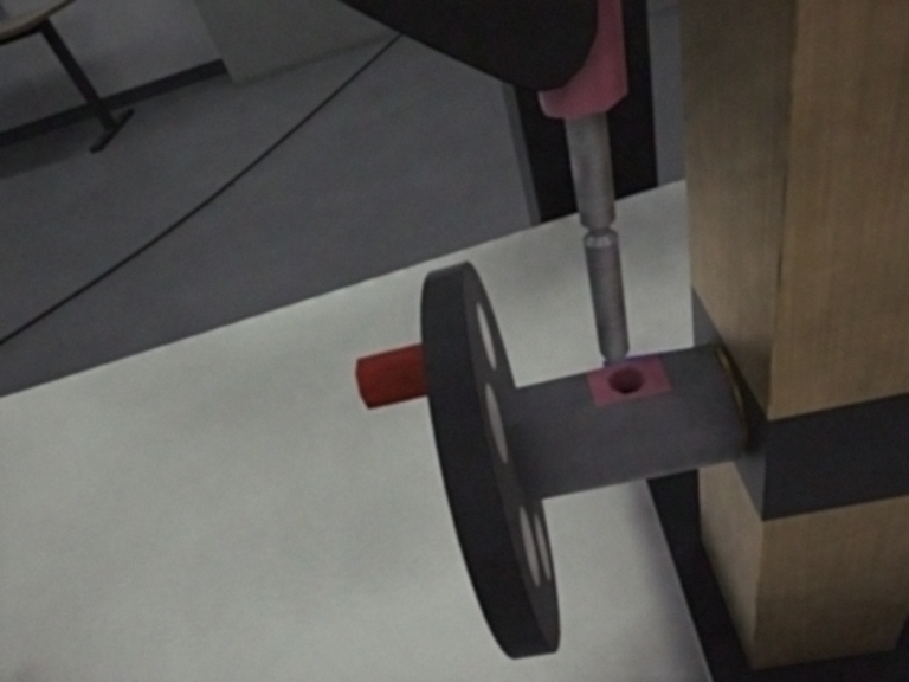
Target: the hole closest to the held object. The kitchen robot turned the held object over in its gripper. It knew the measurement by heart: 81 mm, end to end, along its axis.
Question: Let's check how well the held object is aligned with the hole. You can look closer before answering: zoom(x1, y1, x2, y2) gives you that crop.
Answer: zoom(510, 250, 710, 450)
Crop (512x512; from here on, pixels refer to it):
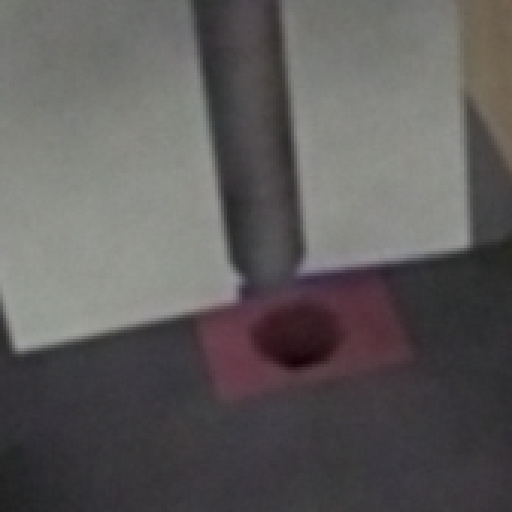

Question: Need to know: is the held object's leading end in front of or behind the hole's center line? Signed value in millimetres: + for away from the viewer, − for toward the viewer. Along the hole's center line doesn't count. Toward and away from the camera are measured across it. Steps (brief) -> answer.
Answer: Bottom at (270, 283), hole at (299, 333)
Gap along the axis ≈ 9.4 mm
Pushed straight in, it lands at (282, 362)
Its miss has a component of 27.4 px toward the viewer
Scale that way ≈ 8.64 px/mm
Offset = 27.4 / 8.64 = 3.2 mm
Final answer: -3.2

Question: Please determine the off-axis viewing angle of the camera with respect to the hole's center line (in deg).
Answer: 44

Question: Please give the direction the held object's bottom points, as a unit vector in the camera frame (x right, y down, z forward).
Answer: [0.25, 0.73, 0.64]
